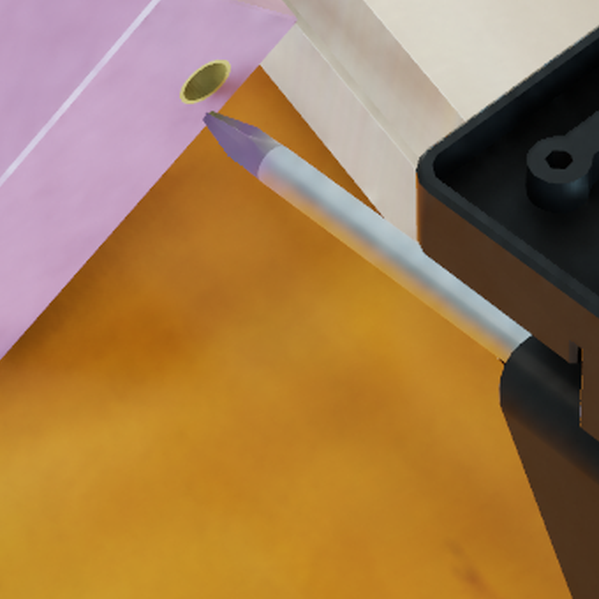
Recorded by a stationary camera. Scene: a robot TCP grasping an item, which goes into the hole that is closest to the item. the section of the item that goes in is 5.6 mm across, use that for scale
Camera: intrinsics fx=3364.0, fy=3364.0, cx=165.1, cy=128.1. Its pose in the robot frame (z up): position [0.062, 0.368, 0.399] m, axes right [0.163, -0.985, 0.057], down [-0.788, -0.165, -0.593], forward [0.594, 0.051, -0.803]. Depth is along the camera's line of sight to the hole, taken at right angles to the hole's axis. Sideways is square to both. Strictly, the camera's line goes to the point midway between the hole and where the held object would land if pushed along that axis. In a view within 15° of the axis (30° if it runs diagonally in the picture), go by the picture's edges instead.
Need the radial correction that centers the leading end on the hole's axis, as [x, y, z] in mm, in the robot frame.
[1.4, -1.5, 1.9]

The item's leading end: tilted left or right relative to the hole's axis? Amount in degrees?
left, 12°

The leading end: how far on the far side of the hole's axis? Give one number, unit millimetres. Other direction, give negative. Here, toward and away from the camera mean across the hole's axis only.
1

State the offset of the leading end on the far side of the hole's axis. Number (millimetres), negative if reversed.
1

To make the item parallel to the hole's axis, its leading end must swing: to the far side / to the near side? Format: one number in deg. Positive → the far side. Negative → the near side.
-7

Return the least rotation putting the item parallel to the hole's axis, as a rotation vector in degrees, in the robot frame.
[8, -8, -8]

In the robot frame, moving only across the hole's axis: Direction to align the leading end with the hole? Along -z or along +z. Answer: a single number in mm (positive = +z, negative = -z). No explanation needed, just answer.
2

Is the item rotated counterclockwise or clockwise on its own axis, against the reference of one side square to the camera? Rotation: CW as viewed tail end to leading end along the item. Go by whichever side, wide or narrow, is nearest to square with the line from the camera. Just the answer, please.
counterclockwise

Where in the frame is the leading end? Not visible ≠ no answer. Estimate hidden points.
[207, 115]

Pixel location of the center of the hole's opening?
[205, 81]

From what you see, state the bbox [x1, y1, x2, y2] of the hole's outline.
[183, 62, 226, 100]

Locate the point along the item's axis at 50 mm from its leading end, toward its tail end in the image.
[474, 312]

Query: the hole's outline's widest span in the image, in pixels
52 px

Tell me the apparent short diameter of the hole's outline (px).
24 px

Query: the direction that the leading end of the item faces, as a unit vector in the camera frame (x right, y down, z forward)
[-0.66, -0.50, 0.56]

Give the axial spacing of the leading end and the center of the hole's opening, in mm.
4 mm

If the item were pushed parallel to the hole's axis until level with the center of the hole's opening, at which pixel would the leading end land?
[191, 96]

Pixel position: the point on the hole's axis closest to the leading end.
[220, 100]
